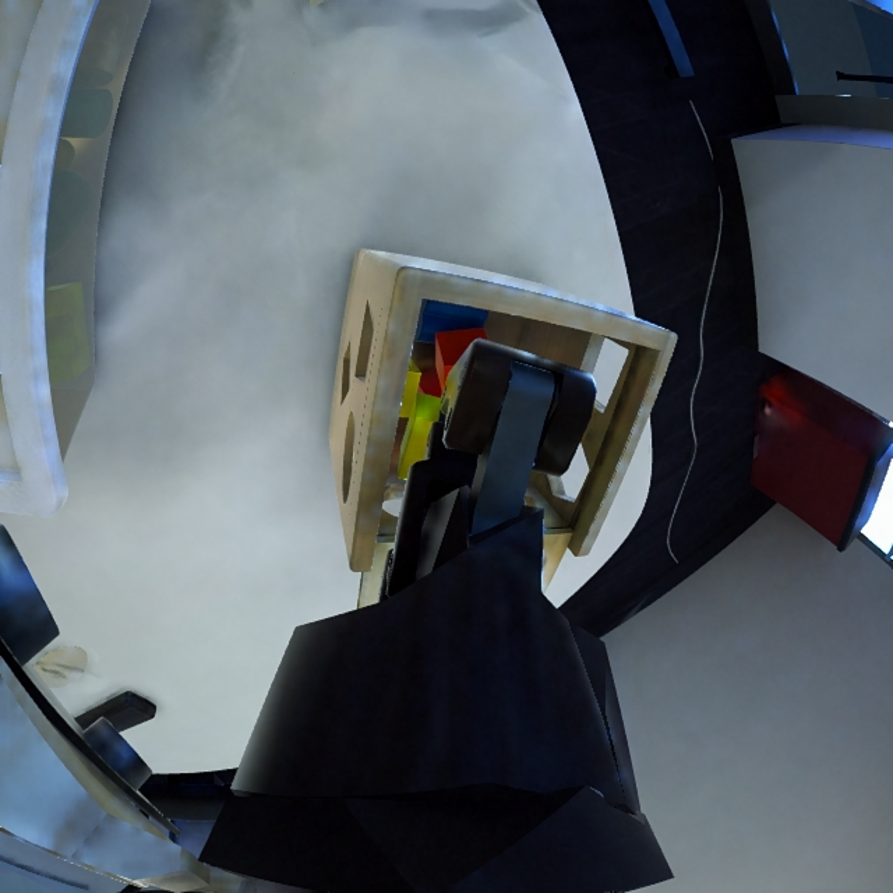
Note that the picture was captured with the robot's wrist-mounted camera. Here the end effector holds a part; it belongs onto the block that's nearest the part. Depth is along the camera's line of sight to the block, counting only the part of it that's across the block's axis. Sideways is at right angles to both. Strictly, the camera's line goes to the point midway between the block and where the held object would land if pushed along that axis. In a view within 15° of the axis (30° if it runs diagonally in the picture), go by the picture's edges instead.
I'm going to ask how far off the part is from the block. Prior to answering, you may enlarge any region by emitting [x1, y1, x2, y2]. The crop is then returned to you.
[300, 320, 500, 520]
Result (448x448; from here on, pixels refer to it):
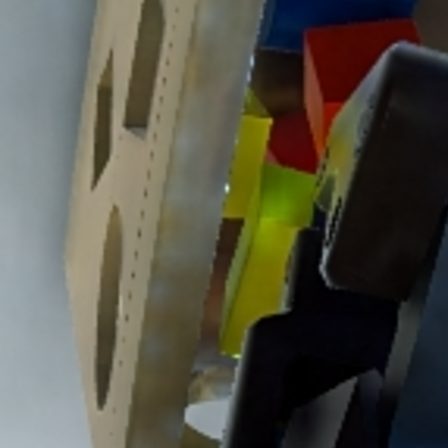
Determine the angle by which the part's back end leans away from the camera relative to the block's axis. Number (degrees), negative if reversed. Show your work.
Leading end at (311, 240)
10 mm back along its center line: (312, 261)
If it were straight, that would be at (324, 262)
The difference has a component of 6.0 px toward the camera
At about 4.12 px/mm, that's 6.0 / 4.12 = 1.5 mm
Its back end leans asin(1.5 / 10) = 9° that way, so its leading end points away from the camera
Answer: -9
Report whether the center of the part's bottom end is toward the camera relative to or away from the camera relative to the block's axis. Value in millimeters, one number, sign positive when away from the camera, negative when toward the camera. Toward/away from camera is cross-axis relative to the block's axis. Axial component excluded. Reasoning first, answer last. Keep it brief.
Leading end at (311, 240), block at (207, 165)
Gap along the axis ≈ 46.8 mm
Pushed straight on, it lands at (259, 161)
Its miss has a component of 22.4 px away from the camera
Scale that way ≈ 3.56 px/mm
Offset = 22.4 / 3.56 = 6.3 mm
Answer: 6.3
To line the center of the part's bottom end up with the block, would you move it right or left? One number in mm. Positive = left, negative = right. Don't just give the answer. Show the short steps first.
Leading end at (311, 240), block at (207, 165)
Gap along the axis ≈ 46.8 mm
Pushed straight on, it lands at (259, 161)
Its miss has a component of 46.7 px right
Scale that way ≈ 3.95 px/mm
Offset = 46.7 / 3.95 = 11.8 mm
Answer: 11.8
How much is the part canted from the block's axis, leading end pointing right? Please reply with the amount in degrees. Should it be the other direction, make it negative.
13
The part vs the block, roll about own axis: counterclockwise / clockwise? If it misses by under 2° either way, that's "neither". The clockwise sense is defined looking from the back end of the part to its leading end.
Clockwise
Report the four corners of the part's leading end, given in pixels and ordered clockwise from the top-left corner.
(262, 159), (399, 197), (355, 316), (225, 283)
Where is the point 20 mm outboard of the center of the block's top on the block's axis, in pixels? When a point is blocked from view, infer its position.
(223, 196)
